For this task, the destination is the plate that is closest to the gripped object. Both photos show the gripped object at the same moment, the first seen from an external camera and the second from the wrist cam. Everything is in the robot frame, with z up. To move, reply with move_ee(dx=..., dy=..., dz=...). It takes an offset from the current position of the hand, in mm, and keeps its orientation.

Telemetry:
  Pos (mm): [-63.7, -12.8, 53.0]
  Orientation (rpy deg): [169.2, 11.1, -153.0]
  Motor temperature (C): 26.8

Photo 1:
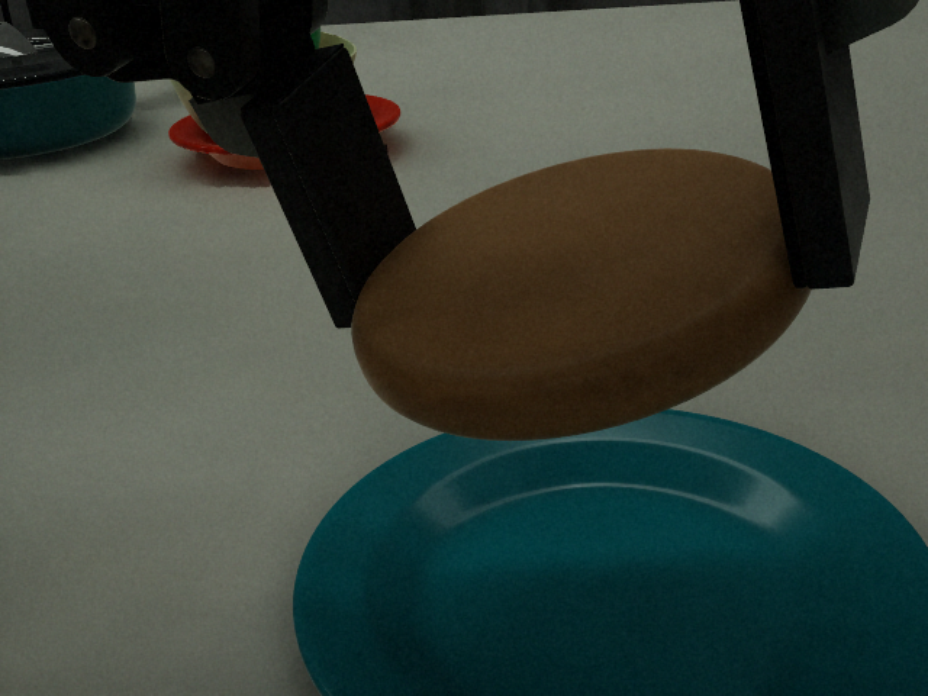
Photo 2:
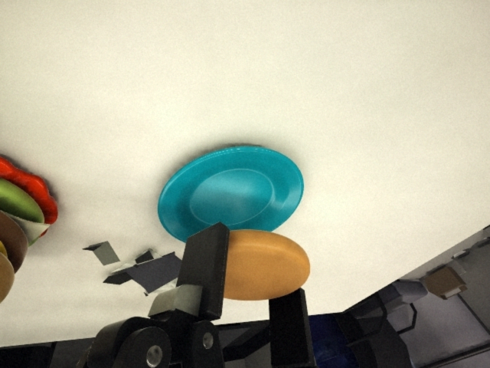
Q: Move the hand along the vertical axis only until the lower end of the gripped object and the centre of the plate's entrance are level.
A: move_ee(dx=0.0, dy=0.0, dz=-42.5)
